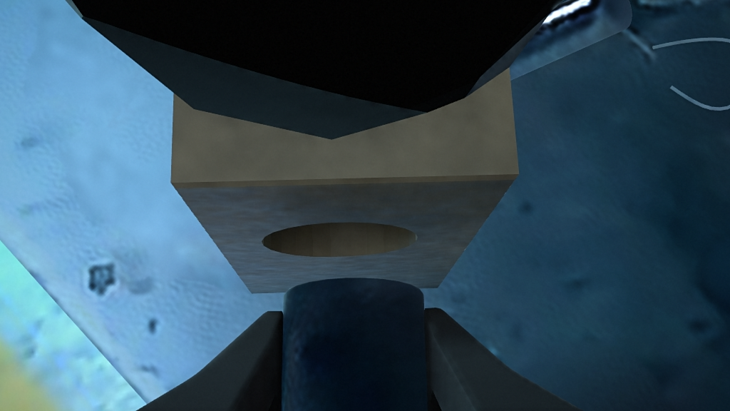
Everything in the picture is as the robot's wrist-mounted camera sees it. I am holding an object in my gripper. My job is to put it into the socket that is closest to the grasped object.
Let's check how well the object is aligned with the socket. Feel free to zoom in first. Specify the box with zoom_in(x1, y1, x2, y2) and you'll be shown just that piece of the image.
zoom_in(220, 61, 570, 411)
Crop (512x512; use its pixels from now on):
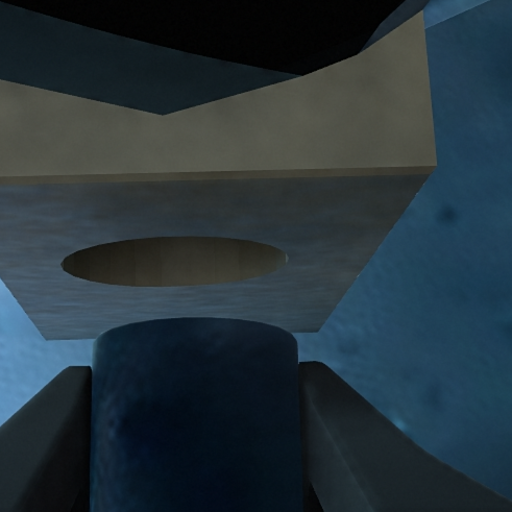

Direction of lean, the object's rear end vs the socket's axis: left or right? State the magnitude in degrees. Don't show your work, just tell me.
1 deg left

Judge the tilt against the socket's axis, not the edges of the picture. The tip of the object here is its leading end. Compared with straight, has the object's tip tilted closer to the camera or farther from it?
Farther from the camera.

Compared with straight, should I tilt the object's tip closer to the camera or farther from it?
Closer to the camera.

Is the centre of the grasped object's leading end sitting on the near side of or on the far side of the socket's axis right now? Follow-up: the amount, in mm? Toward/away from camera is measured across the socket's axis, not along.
7.7 mm to the near side

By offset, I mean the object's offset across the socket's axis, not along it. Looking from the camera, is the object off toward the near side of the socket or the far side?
Near side

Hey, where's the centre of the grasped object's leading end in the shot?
(195, 340)

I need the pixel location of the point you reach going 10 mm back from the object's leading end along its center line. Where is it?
(195, 426)

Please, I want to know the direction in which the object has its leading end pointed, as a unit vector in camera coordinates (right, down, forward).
[-0.01, -0.94, 0.33]

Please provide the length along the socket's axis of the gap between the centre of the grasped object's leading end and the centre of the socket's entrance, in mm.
11.0

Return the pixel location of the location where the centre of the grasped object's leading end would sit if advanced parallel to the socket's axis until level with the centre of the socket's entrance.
(192, 249)
